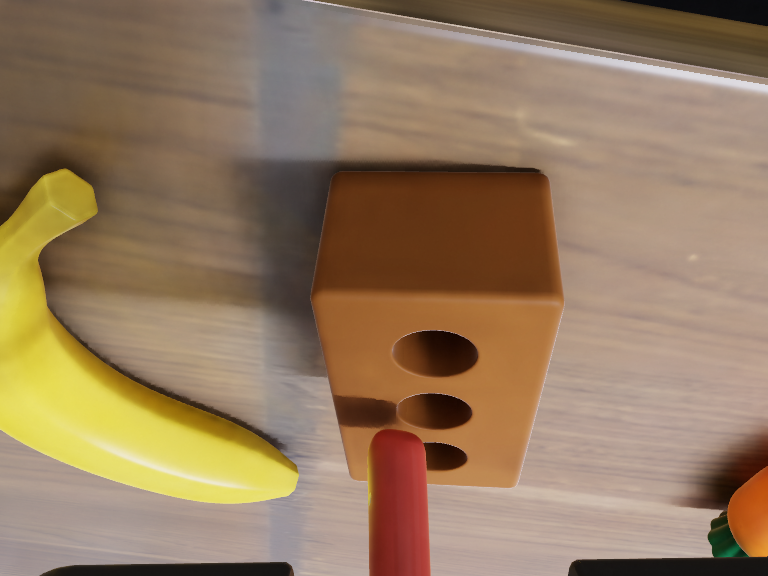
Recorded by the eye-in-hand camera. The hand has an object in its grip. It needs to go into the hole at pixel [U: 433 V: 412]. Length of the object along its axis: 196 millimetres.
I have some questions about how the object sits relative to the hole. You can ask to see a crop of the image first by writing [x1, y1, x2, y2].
[270, 346, 500, 576]
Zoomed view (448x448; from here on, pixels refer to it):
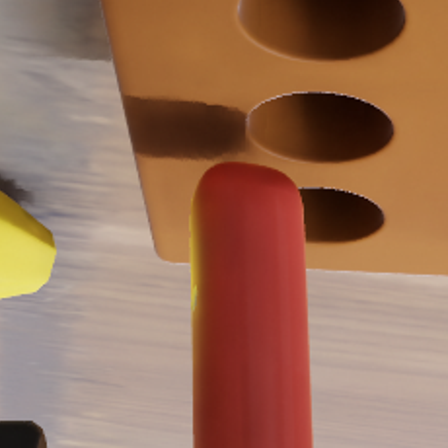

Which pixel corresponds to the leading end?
[245, 172]

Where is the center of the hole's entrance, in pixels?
[319, 129]

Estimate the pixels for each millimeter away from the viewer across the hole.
3.6

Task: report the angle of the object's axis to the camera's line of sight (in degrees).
62

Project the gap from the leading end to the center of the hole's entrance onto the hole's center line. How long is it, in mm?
6.1 mm

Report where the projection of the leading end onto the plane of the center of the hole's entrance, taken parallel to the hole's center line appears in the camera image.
[247, 132]

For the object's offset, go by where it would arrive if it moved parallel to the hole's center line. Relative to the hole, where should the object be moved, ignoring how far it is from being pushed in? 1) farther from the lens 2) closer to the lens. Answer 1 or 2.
2

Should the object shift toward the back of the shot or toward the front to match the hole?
Toward the front

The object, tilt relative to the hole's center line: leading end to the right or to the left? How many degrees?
0°

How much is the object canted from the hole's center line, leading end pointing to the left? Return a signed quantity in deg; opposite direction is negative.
0

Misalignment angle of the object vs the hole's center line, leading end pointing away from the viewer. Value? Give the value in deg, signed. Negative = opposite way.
1

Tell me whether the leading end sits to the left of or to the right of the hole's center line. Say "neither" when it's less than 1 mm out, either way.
left

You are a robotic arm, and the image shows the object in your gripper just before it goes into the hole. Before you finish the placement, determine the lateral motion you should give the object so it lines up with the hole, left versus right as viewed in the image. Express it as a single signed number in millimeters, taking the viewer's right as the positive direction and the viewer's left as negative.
+9.8 mm
